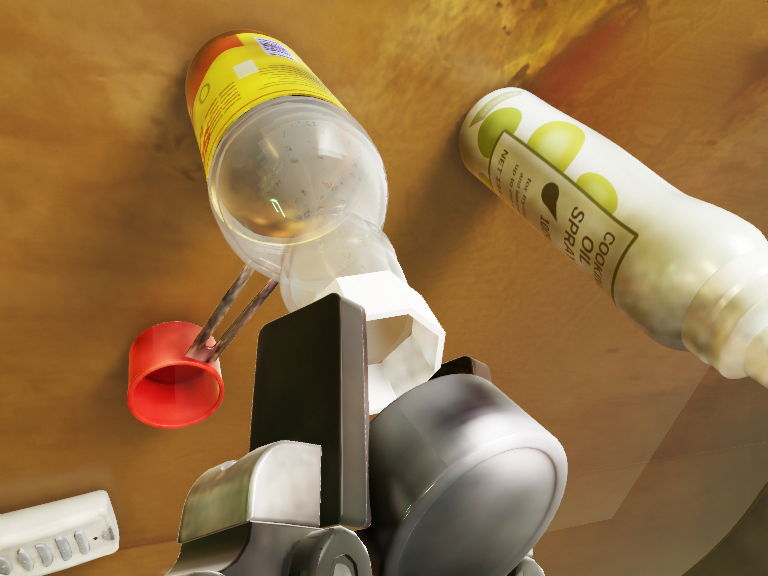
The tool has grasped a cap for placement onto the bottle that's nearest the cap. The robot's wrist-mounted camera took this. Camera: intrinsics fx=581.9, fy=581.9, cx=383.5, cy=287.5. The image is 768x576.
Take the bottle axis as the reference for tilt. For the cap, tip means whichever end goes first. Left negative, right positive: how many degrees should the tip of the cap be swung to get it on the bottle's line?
12°
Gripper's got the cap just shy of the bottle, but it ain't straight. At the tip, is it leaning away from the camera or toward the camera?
Away
